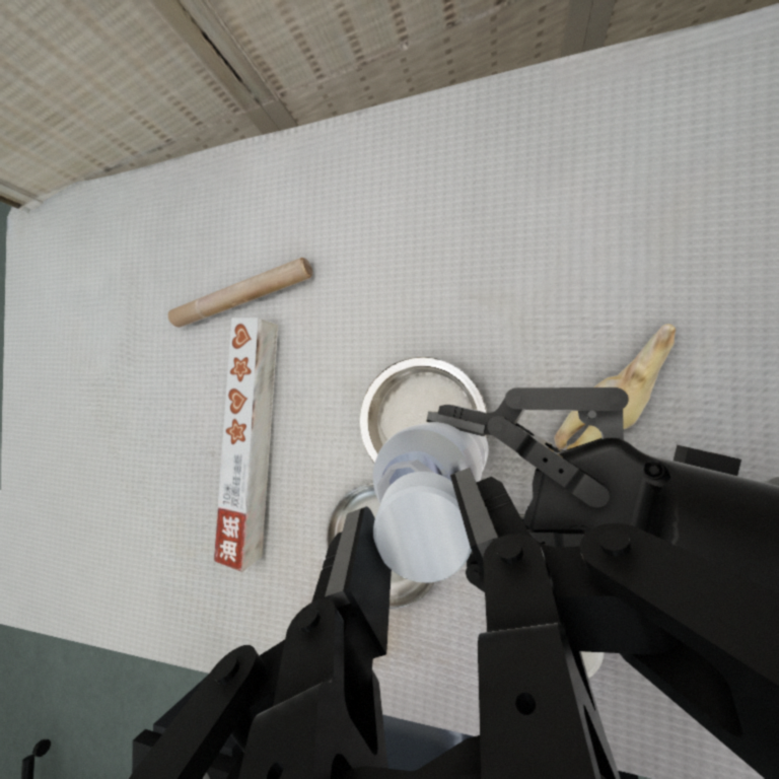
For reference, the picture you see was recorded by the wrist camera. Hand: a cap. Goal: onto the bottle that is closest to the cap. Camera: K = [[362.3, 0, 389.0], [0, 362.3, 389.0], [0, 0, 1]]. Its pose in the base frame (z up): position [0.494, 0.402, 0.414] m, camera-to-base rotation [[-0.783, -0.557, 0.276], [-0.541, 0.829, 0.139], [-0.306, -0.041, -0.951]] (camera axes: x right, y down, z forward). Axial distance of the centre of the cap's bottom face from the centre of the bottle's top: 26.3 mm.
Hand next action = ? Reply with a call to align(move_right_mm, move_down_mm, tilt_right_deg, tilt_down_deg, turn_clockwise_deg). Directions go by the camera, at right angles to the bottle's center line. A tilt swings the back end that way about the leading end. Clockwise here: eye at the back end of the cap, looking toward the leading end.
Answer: align(-14.4, -0.4, -10, -7, 0)

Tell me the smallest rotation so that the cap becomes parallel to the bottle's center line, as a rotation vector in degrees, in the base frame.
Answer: [0, 13, 0]

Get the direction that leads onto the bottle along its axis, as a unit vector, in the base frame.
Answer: [0.00, 0.00, -1.00]

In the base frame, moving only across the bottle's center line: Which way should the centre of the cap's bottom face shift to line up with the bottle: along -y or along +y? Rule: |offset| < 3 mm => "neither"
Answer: +y

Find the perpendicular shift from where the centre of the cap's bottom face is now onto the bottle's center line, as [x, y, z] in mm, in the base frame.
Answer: [12.1, 7.8, 0.0]

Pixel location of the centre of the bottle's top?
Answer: (404, 493)

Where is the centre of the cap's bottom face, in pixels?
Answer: (424, 514)

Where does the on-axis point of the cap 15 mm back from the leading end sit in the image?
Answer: (422, 534)

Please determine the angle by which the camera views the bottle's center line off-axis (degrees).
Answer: 20°

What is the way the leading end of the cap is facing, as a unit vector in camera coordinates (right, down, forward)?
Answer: [0.13, -0.08, 0.99]

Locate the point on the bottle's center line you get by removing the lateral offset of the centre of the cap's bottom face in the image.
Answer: (385, 509)

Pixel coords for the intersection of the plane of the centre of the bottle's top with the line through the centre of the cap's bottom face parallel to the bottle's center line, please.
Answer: (437, 496)

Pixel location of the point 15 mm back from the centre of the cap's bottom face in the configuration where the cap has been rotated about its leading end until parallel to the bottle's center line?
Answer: (413, 528)
